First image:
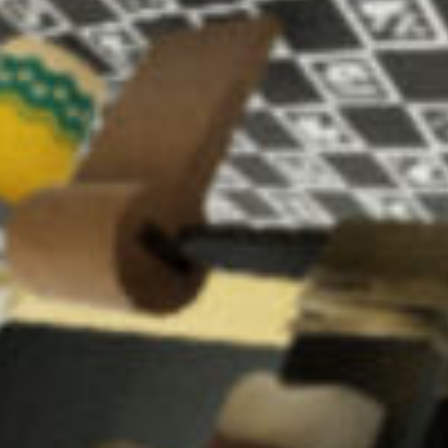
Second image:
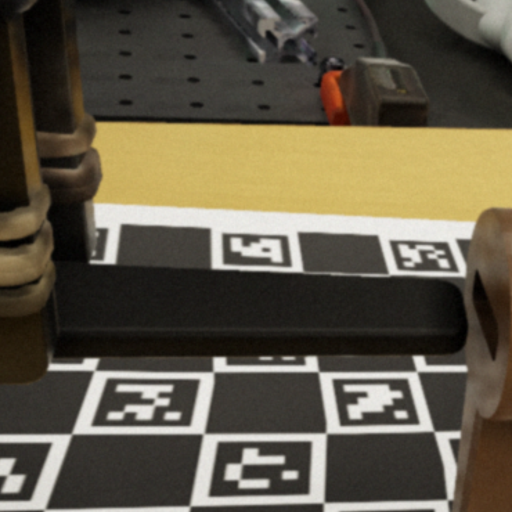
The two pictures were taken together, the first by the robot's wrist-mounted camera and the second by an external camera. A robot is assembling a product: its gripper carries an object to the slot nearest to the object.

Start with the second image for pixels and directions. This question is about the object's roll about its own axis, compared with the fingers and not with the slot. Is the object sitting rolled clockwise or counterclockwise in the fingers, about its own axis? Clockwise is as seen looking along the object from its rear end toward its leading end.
clockwise
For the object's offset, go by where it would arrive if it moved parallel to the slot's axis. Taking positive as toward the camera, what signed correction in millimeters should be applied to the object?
+4.9 mm
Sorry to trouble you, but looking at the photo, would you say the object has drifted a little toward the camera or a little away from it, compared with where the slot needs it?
away
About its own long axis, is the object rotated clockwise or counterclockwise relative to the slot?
clockwise
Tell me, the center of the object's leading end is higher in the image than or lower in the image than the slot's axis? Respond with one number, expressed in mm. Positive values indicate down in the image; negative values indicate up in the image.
0.3
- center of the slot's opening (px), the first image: (166, 249)
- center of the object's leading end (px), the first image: (189, 247)
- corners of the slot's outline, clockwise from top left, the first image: (145, 218), (195, 258), (186, 280), (134, 241)
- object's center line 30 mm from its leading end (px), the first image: (306, 258)
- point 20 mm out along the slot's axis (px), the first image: (239, 254)
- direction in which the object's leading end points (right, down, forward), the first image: [-0.79, -0.10, 0.61]
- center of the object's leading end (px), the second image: (465, 316)
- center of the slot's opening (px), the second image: (484, 313)
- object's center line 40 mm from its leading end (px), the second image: (113, 308)
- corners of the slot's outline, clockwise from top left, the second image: (476, 265), (499, 331), (494, 366), (471, 298)
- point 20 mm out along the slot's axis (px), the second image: (315, 313)
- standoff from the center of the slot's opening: 1.4 mm
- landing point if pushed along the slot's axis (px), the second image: (476, 316)
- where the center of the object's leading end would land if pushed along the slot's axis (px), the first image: (185, 247)
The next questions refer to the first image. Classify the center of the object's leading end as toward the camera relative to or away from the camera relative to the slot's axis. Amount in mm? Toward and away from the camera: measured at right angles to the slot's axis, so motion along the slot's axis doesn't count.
away, 4.9 mm
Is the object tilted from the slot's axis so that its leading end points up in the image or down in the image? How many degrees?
up, 1°
